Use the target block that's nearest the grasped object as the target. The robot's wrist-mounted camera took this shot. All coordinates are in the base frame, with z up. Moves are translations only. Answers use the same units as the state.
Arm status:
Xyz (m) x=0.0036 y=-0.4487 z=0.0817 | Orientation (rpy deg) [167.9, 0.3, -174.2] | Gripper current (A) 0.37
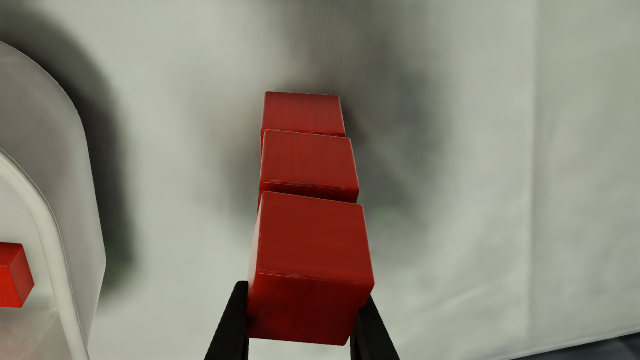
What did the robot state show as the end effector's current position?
x=0.0036 y=-0.4487 z=0.0817
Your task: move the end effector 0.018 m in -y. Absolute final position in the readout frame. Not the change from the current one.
x=0.0036 y=-0.4667 z=0.0817
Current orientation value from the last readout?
[167.9, 0.3, -174.2]
